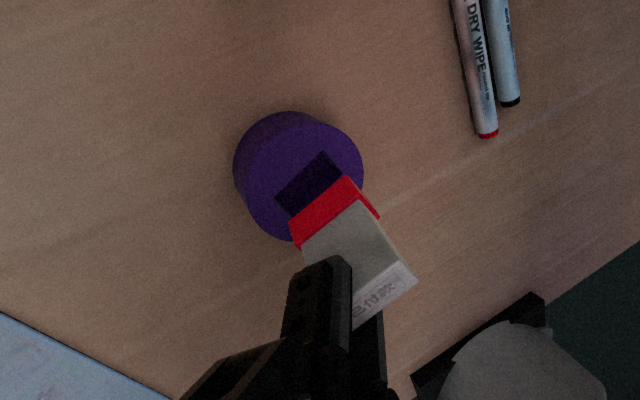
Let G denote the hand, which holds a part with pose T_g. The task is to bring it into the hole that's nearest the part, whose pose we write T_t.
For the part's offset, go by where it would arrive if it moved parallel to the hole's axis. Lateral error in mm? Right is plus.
-4 mm
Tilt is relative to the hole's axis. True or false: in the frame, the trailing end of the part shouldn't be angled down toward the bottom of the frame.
True
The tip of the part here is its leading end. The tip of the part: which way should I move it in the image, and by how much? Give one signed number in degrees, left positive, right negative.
10.0°
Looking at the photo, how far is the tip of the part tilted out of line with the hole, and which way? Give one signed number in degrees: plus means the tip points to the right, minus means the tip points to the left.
10.0°
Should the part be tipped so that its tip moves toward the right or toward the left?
Its tip should move toward the left.
